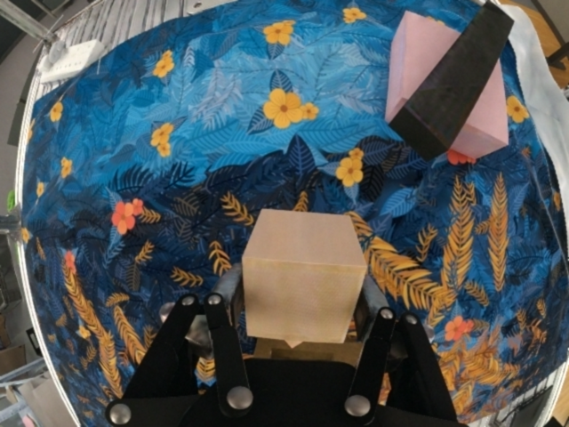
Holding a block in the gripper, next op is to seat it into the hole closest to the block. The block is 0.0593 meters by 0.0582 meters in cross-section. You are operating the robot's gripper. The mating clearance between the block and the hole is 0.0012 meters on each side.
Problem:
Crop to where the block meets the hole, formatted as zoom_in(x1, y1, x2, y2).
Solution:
zoom_in(180, 177, 430, 427)
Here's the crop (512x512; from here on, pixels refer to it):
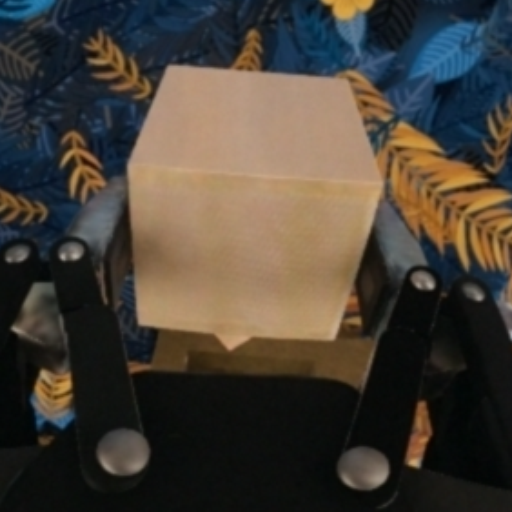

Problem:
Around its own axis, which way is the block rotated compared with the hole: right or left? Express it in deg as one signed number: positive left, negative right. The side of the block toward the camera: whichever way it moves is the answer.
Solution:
-1

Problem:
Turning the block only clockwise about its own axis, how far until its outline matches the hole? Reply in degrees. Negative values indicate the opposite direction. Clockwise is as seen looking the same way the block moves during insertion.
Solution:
1

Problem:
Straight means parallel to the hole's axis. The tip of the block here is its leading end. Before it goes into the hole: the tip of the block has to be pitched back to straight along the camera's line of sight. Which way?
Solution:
Toward the lens

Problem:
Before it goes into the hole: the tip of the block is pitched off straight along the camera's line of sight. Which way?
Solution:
Away from the lens

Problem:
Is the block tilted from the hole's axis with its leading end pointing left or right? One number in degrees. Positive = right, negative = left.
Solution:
-1

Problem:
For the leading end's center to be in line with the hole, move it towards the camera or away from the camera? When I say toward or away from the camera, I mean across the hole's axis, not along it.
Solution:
Towards

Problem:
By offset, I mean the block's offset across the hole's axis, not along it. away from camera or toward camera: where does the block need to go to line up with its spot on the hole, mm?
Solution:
toward camera, 3.6 mm

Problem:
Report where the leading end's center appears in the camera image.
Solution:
(240, 268)

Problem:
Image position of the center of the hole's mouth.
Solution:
(247, 407)

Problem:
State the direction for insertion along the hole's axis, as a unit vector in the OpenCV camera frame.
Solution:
[-0.05, 0.93, 0.38]

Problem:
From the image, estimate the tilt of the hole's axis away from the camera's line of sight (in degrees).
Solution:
31 degrees

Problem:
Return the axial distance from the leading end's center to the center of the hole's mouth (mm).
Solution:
84.2 mm

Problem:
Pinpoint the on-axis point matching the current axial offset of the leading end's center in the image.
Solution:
(269, 279)

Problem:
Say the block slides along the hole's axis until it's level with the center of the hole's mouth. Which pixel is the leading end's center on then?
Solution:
(225, 398)
